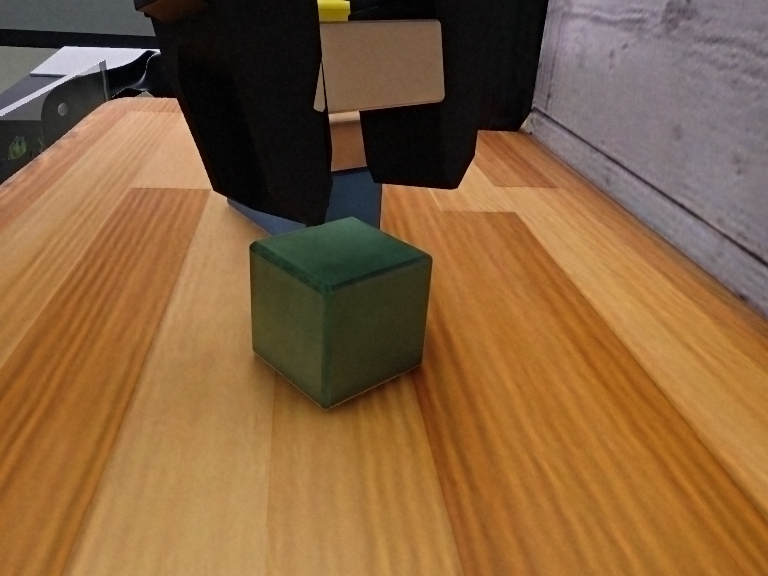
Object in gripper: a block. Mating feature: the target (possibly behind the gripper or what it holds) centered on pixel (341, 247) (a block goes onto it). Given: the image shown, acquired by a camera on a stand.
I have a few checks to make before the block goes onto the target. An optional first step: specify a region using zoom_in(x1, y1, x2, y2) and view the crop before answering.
zoom_in(180, 0, 560, 380)
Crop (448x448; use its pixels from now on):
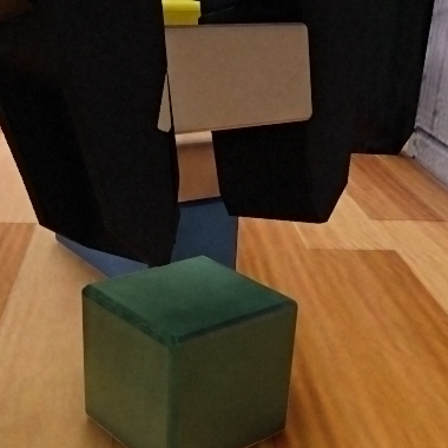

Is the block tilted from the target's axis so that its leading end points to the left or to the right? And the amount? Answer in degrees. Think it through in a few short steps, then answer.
Leading end at (187, 128)
10 mm back along its center line: (181, 64)
If it were straight, that would be at (189, 65)
The difference has a component of 7.9 px to the left
At about 6.27 px/mm, that's 7.9 / 6.27 = 1.3 mm
Its upper end leans asin(1.3 / 10) = 7° that way, so its leading end points to the right
Answer: right, 7°

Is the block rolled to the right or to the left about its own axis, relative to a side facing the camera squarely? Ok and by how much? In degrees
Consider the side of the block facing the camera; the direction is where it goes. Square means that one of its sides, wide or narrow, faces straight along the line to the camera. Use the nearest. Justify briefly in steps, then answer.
Across its leading end, its midline runs from (105, 137) to (259, 121)
Square to the camera, that would run from (96, 136) to (277, 121)
So it's rolled about 32° to the right
Answer: right, 32°

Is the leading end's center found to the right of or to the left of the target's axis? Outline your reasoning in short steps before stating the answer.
Leading end at (187, 128), target at (190, 291)
Gap along the axis ≈ 30.5 mm
Pushed straight on, it lands at (182, 297)
Its miss has a component of 7.5 px to the left
Scale that way ≈ 5.41 px/mm
Offset = 7.5 / 5.41 = 1.4 mm
Answer: left

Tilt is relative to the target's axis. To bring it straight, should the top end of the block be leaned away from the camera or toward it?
Lean it 9 degrees toward the camera.

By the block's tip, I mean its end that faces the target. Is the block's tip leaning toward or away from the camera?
It's leaning toward the camera.

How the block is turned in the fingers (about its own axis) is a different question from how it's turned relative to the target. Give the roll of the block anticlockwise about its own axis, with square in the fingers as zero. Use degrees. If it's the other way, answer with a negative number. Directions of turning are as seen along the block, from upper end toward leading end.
-8

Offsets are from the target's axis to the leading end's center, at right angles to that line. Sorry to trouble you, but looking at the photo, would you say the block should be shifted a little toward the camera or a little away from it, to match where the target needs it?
away

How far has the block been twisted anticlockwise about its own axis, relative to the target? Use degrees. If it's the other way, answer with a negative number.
-6
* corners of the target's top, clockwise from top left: (78, 283), (203, 252), (302, 300), (173, 343)
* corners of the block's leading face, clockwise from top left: (67, 137), (213, 122), (314, 119), (152, 138)
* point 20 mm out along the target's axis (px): (193, 187)
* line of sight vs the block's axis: 88°
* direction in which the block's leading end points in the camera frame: [0.07, 0.95, 0.31]
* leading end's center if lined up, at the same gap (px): (195, 125)
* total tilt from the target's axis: 12°
